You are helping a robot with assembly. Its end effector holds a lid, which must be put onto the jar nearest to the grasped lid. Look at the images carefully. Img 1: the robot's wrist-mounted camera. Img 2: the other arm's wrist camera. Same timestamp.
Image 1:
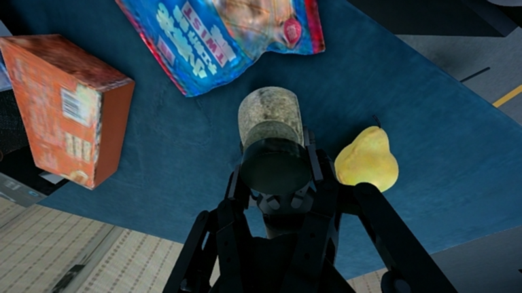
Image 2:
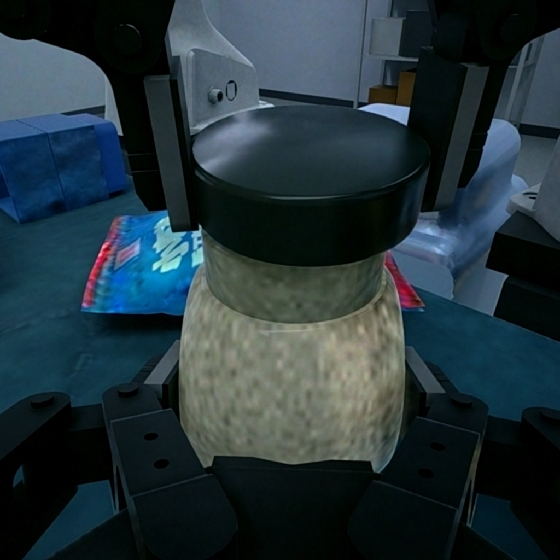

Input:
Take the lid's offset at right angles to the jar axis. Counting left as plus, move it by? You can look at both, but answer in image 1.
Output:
3.8 mm
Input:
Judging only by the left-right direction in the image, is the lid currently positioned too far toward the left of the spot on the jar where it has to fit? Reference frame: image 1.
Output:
No
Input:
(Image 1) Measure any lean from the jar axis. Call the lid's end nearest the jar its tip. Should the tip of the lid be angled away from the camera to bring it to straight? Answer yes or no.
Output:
yes
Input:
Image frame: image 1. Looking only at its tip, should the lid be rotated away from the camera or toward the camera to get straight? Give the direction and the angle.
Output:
Away from the camera, 6.5°
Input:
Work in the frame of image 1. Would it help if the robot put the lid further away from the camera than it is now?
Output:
No
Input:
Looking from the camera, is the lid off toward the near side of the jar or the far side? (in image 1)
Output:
Far side
